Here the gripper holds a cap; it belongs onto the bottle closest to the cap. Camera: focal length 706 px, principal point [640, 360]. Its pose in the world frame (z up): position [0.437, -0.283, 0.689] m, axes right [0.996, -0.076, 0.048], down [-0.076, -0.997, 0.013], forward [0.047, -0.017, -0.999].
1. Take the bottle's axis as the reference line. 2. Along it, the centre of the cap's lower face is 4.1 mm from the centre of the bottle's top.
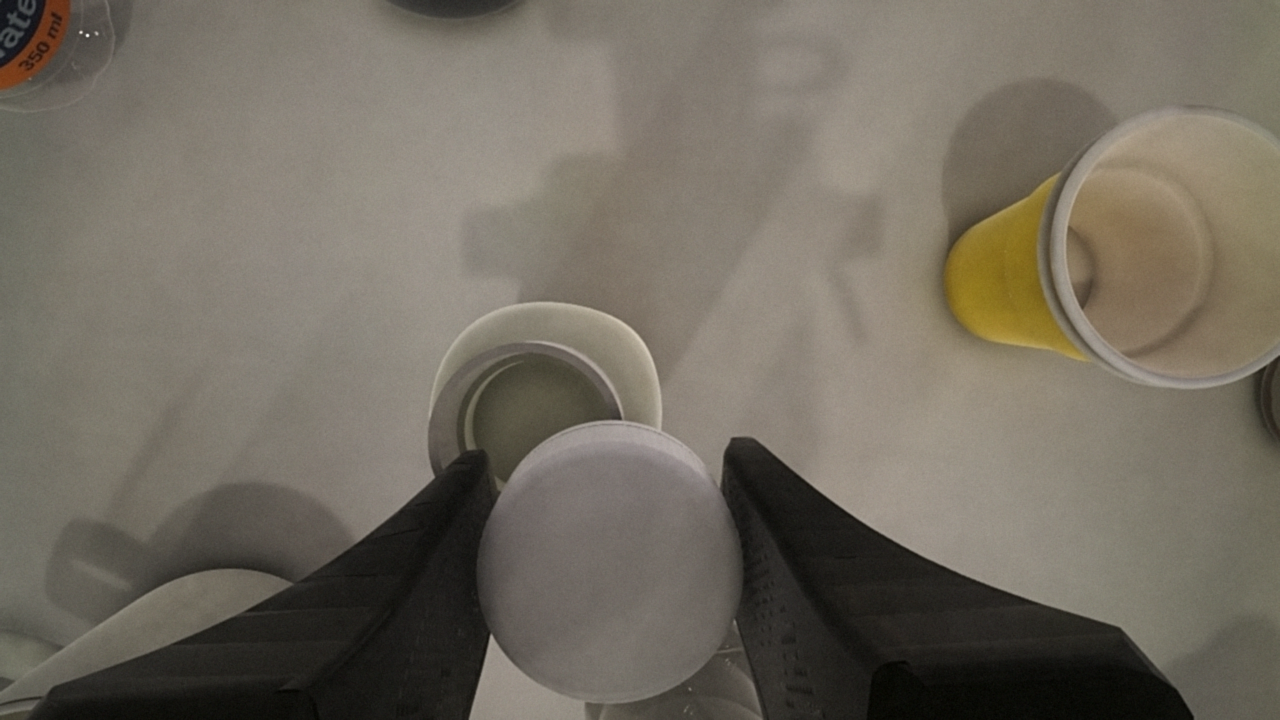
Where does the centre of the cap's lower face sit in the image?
[611, 536]
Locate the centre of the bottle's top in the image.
[526, 440]
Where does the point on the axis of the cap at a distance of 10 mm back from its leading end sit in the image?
[611, 558]
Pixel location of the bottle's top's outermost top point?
[526, 341]
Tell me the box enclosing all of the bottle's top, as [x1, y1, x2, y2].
[427, 342, 624, 538]
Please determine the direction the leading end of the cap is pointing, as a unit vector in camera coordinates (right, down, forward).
[-0.03, -0.07, 1.00]
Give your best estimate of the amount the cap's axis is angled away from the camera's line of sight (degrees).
18
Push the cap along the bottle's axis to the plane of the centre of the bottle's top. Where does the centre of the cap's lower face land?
[611, 530]
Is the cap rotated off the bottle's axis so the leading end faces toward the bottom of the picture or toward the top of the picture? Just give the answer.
up
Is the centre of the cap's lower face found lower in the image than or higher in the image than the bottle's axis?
lower
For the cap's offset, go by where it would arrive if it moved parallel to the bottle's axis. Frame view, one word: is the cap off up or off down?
down
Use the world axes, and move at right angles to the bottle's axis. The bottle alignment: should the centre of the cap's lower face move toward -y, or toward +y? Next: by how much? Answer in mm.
16.6 mm +y
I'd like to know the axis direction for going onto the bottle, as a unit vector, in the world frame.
[0.00, 0.00, -1.00]
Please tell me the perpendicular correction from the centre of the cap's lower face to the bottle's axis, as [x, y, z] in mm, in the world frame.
[-13.2, 16.6, 0.0]
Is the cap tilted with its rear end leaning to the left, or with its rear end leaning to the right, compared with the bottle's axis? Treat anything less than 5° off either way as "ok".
ok
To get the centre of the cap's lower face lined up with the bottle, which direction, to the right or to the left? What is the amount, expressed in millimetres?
14.4 mm left
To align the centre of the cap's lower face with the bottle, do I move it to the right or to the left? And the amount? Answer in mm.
14.4 mm left
